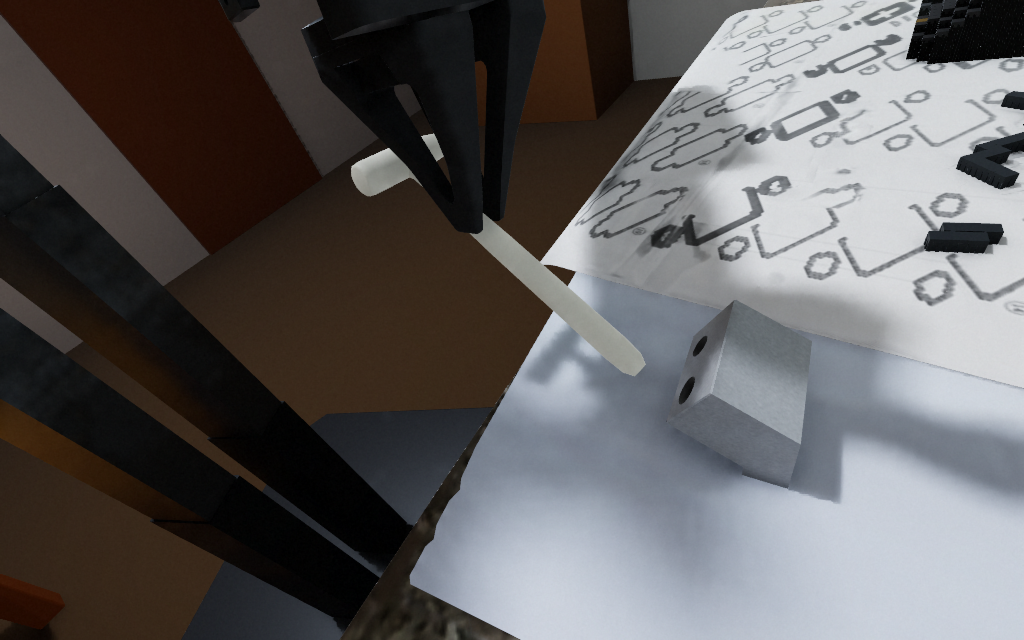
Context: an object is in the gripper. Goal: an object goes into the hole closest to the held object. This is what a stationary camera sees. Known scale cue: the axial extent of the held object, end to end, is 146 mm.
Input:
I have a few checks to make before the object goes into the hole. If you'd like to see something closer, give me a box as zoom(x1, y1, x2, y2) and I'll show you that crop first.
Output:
zoom(480, 240, 730, 490)
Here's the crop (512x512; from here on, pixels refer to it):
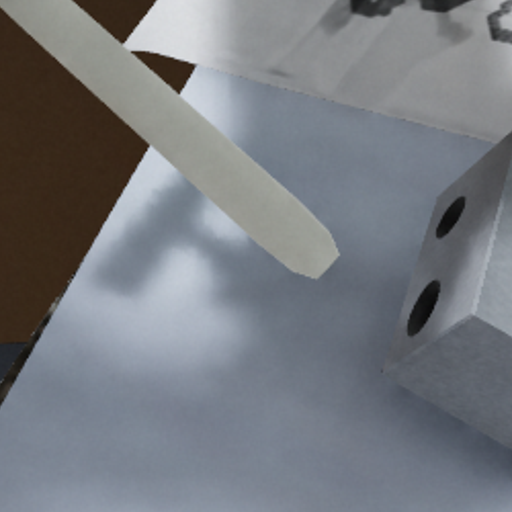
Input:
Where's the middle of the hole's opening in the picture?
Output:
(423, 307)
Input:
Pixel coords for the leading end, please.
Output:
(328, 266)
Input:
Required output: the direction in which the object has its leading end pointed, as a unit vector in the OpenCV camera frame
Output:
[0.71, 0.67, -0.22]
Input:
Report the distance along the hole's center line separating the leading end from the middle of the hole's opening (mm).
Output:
19.1 mm
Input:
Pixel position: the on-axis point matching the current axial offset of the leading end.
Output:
(333, 256)
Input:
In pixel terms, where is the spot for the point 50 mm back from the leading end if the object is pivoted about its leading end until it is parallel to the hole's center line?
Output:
(99, 135)
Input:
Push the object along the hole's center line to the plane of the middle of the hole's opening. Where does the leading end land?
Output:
(418, 318)
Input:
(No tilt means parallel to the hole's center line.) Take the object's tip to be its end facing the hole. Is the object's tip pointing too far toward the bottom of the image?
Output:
Yes
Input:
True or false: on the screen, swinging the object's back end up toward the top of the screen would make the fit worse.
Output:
True
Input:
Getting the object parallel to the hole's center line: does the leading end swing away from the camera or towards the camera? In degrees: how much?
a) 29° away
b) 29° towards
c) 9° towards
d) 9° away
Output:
d
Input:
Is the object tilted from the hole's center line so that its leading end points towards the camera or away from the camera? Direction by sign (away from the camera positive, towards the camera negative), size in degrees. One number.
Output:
-9
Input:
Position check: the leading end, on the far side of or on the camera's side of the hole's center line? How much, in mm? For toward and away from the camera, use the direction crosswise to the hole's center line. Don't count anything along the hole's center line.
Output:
camera's side, 0.9 mm
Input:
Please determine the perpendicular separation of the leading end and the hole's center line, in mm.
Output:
2.3 mm
